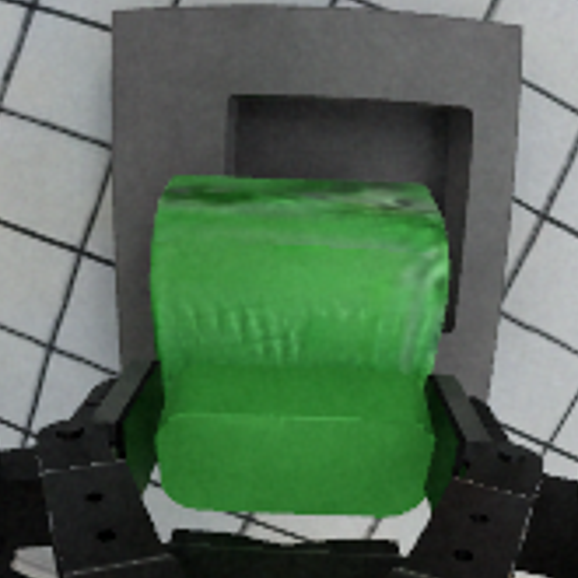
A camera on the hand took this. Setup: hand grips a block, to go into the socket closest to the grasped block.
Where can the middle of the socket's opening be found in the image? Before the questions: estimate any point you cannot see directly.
(346, 217)

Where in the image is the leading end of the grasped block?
(294, 288)

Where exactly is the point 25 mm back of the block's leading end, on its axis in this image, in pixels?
(292, 335)

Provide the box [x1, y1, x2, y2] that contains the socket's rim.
[224, 94, 474, 337]

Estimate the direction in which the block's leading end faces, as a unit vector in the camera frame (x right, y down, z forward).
[0.04, -0.60, 0.80]

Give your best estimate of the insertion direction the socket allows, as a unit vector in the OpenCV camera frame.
[0.03, -0.40, 0.92]

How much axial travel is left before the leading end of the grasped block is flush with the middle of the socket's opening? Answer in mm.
Hard to tell from nearly end-on: roughly 0 to 20 mm. A look from the side would help.

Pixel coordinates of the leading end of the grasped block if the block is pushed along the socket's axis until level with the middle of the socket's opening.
(294, 279)

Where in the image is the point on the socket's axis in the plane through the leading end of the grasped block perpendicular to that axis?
(350, 223)

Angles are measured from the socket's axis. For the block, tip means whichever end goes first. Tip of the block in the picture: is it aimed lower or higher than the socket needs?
higher

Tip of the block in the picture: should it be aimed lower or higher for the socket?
lower

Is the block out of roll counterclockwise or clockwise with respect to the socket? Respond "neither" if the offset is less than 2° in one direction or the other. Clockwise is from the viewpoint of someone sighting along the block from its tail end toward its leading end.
neither

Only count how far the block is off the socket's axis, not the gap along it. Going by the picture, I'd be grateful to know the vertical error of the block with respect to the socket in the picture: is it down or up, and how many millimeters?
Down, 18 mm

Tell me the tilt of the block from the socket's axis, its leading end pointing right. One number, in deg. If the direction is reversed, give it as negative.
0
